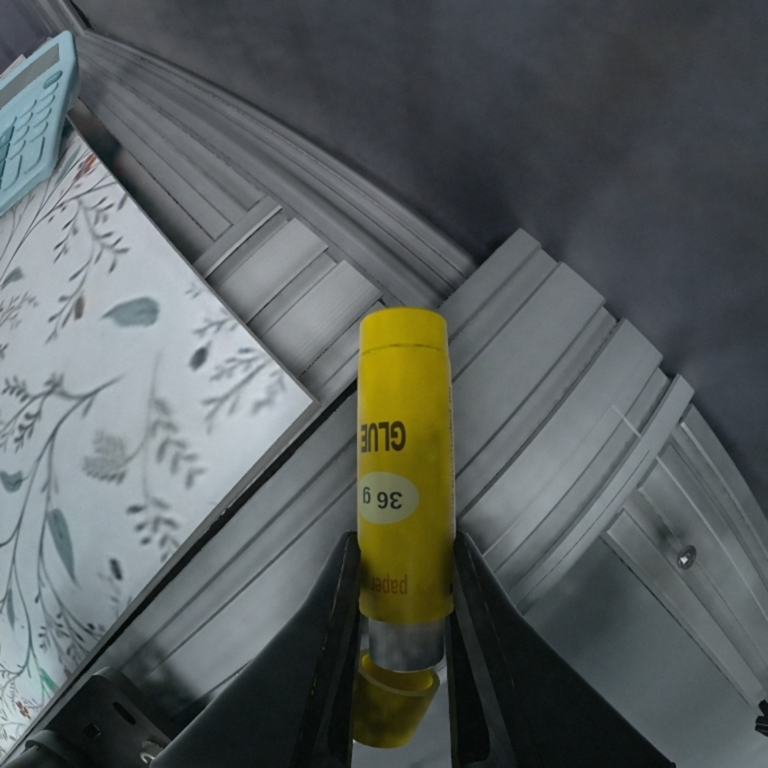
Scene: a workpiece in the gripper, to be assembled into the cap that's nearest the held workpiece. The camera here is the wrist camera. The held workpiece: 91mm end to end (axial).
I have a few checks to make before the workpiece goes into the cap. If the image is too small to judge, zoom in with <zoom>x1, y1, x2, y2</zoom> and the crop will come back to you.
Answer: <zoom>300, 388, 680, 768</zoom>
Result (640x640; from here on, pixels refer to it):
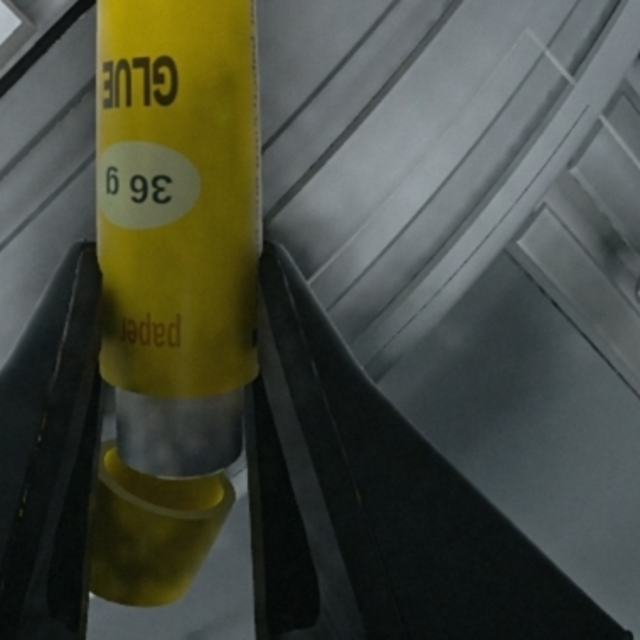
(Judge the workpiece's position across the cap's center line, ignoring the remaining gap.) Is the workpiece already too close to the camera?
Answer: Yes
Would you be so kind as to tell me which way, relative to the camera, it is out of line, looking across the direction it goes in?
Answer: Toward the camera
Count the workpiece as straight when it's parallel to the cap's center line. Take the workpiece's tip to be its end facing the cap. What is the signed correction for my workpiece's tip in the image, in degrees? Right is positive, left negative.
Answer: -19°
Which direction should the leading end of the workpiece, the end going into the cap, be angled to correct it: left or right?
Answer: left
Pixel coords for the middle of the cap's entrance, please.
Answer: [164, 475]
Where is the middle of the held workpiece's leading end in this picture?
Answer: [179, 454]
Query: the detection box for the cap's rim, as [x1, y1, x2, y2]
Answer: [103, 444, 223, 511]
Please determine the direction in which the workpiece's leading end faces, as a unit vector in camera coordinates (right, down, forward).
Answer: [0.01, 0.97, -0.24]
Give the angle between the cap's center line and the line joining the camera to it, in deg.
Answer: 61°
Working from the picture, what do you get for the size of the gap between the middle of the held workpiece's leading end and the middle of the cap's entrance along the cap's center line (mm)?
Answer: 7.9 mm
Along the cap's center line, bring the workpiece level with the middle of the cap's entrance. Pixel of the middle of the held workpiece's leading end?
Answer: [162, 491]
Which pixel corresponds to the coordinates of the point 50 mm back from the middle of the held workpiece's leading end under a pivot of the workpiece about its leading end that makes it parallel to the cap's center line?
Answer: [288, 165]
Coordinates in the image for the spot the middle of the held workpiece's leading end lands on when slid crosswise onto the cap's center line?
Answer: [180, 439]
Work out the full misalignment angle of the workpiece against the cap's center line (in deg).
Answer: 19°
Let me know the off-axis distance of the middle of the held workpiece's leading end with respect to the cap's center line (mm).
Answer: 5.4 mm
